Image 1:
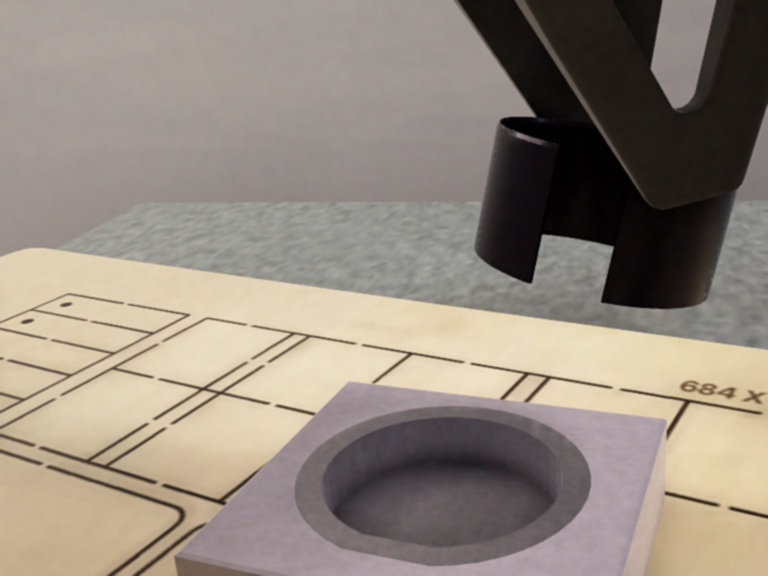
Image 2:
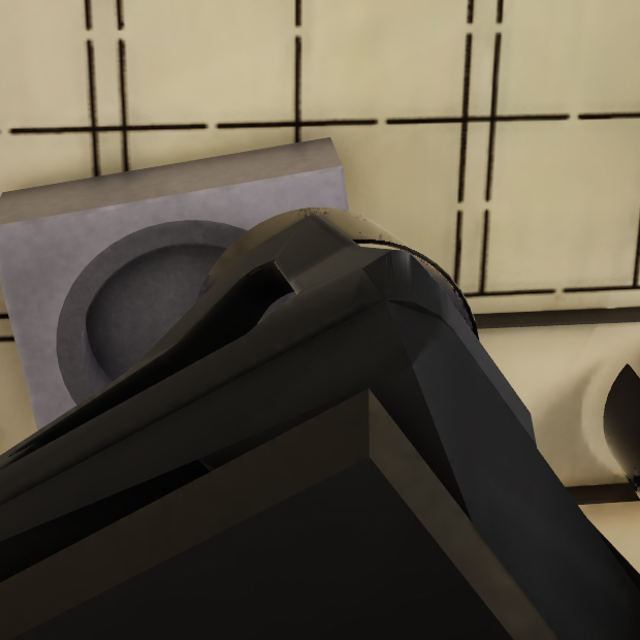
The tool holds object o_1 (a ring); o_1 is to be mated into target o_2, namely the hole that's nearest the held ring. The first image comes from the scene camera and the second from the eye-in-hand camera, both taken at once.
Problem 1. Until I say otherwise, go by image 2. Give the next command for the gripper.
Swing the ring's rear end 11° left and 7° away from the camera, pivoting on its leading end. Move the ring 24 mm left and 20 mm away from the camera. Then slide it straight in.
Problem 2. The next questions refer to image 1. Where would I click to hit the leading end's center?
(589, 266)
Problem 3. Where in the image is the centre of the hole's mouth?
(440, 474)
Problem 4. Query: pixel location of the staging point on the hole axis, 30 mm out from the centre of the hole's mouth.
(431, 331)
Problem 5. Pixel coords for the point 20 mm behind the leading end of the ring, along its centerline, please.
(613, 161)
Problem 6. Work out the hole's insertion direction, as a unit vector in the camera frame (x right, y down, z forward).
[0.08, 0.94, 0.34]
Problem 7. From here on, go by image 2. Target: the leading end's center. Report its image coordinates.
(311, 327)
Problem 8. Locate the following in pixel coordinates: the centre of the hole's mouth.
(190, 343)
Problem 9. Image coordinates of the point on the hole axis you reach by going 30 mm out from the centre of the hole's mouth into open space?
(191, 420)
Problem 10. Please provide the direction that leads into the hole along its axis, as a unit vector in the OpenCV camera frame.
[-0.11, -0.28, 0.95]
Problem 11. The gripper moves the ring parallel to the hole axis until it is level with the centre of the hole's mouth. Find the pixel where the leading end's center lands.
(291, 242)
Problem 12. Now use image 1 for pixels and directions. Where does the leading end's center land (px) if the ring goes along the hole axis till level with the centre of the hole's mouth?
(589, 444)
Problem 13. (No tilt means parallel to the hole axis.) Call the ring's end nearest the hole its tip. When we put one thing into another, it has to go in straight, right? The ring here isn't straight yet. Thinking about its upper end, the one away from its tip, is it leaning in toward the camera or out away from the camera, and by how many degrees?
Out away from the camera, 3 degrees.
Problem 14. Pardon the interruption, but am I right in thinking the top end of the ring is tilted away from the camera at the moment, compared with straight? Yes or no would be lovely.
Yes
